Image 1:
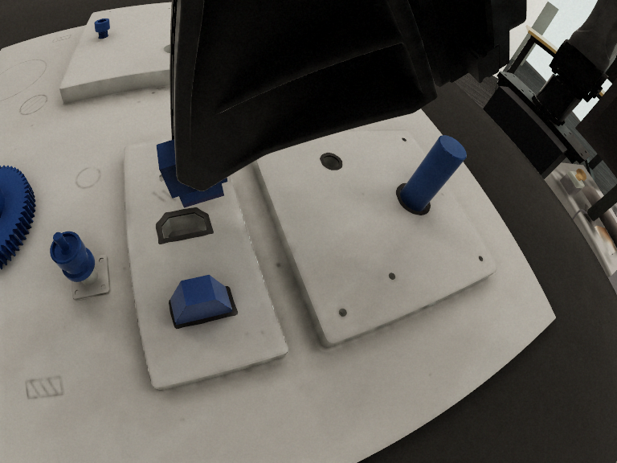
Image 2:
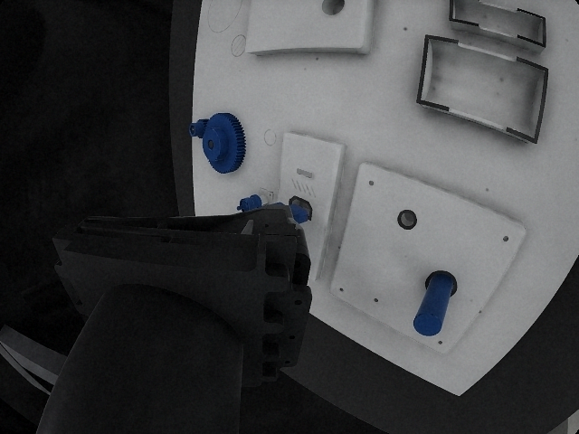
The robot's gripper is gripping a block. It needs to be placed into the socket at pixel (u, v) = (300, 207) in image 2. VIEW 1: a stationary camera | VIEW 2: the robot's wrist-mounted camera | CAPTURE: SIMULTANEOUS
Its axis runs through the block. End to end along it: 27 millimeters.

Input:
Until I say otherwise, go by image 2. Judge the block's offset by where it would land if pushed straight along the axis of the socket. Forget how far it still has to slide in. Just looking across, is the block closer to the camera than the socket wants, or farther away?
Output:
closer
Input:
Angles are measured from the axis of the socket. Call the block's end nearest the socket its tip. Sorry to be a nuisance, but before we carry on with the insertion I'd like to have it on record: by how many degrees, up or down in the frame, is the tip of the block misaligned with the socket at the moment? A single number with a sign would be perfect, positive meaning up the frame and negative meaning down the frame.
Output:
-5.8°
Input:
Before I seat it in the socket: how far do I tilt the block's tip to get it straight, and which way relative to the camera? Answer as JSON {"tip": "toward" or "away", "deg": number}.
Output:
{"tip": "away", "deg": 8.0}
